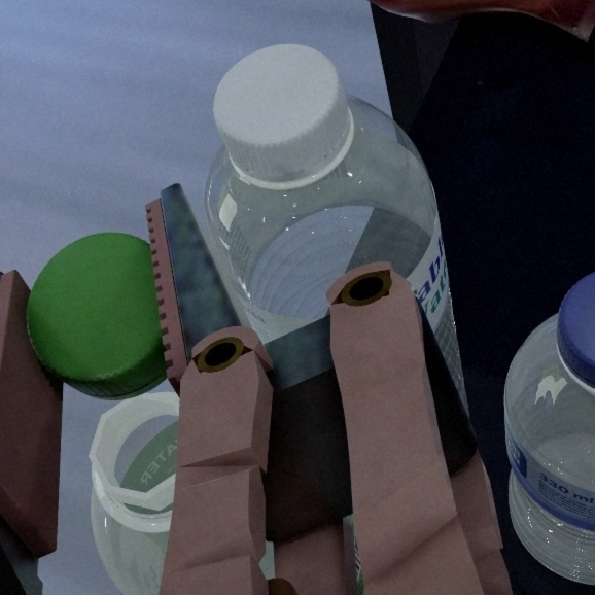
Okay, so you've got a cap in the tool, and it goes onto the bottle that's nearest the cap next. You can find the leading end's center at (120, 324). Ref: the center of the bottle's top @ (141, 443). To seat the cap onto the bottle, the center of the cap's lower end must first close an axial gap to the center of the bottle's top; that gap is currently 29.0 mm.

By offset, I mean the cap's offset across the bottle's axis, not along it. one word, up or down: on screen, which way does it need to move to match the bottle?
down
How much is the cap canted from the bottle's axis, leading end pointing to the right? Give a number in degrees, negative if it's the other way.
0
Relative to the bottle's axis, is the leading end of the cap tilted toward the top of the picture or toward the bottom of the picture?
up
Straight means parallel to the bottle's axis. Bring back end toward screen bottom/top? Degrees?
Toward screen top, 7°
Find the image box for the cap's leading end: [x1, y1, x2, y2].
[50, 253, 195, 400]
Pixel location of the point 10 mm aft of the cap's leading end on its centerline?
(99, 306)
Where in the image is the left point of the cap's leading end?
(50, 336)
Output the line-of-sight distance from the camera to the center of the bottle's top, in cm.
19.1 cm
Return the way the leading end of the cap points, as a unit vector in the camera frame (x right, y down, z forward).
[0.34, 0.36, 0.87]
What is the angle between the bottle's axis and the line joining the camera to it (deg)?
28
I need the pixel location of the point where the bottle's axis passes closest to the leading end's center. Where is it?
(85, 391)
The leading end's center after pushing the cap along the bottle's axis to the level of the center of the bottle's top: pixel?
(171, 383)
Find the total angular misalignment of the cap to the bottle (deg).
7
